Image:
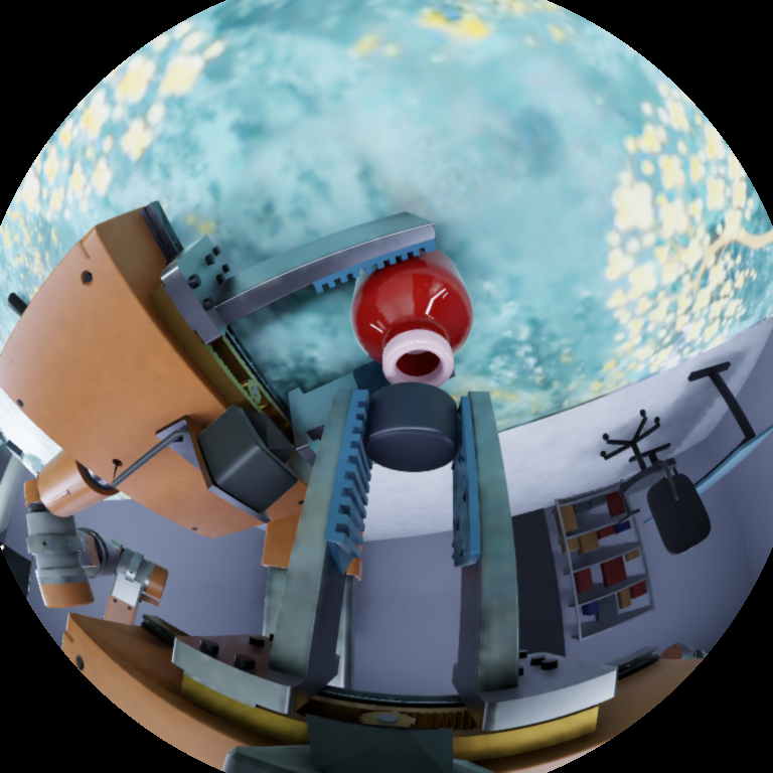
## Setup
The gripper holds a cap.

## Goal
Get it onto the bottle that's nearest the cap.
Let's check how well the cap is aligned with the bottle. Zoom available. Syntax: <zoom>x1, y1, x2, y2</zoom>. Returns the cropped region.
<zoom>320, 300, 510, 490</zoom>
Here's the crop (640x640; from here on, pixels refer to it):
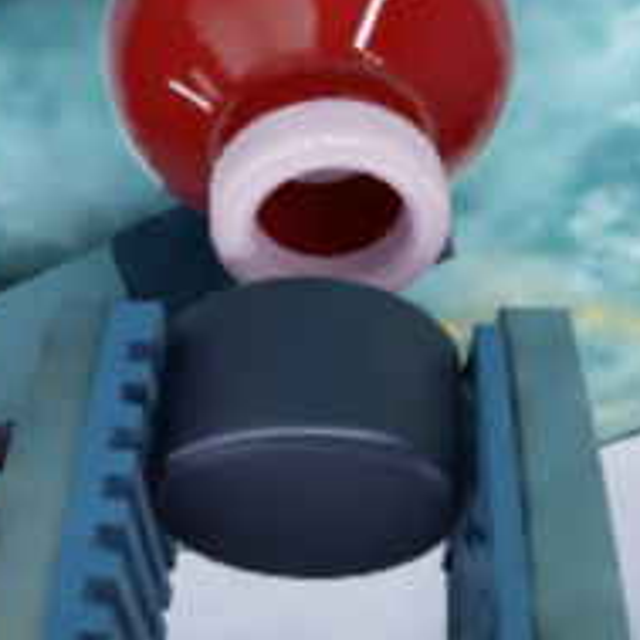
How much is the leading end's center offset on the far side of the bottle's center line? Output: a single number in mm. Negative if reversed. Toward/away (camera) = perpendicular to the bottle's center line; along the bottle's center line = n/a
5.3
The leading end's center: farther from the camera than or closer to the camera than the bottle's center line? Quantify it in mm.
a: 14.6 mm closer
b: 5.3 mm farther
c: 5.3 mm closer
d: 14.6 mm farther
b
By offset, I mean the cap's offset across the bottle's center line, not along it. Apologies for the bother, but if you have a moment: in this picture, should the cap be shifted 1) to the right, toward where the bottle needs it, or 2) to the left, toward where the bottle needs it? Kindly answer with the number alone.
1
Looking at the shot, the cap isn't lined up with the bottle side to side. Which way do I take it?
Right
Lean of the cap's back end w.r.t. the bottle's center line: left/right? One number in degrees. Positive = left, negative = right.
6
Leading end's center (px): (310, 374)
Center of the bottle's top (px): (331, 235)
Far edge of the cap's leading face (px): (319, 453)
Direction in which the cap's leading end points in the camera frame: [0.09, -0.76, 0.65]
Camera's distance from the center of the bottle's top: 8.7 cm
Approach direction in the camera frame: [0.00, -0.74, 0.67]
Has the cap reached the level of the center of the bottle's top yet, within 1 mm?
No
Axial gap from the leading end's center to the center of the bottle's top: 11.2 mm
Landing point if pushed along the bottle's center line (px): (303, 278)
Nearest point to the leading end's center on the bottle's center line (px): (341, 331)
